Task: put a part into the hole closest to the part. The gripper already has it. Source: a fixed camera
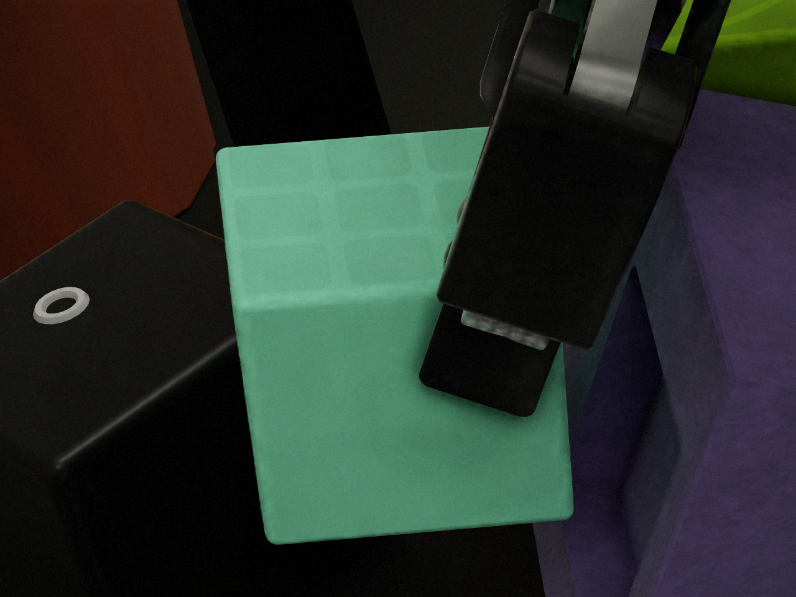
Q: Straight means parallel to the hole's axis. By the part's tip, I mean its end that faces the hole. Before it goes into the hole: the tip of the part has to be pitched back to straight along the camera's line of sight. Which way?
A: Away from the lens
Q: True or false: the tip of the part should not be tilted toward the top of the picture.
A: True
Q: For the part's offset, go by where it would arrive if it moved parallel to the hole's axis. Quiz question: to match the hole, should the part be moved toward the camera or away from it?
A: Toward it
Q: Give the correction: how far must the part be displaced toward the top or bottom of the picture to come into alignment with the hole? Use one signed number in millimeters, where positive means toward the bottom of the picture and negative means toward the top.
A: +26.5 mm
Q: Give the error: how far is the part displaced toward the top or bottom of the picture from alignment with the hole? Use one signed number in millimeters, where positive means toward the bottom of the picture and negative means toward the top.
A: -26.5 mm
